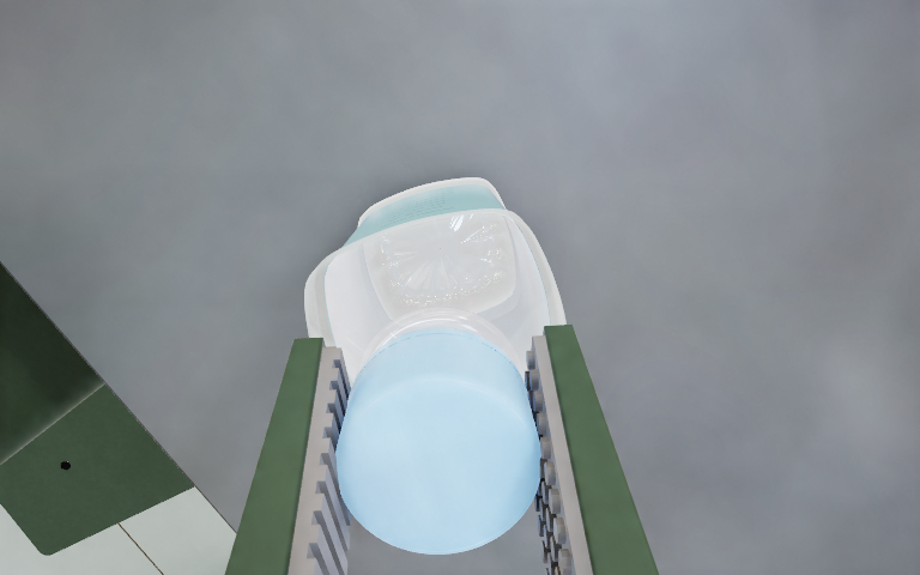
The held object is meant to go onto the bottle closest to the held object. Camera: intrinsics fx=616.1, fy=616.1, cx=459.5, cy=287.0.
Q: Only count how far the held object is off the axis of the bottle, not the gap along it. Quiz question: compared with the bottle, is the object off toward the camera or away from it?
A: Toward it
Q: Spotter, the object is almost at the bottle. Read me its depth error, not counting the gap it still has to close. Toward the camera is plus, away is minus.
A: +2.3 mm
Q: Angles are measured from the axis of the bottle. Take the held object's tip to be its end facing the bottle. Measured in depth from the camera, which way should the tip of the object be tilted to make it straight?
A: Away from the camera
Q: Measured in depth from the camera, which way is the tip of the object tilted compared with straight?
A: Toward the camera
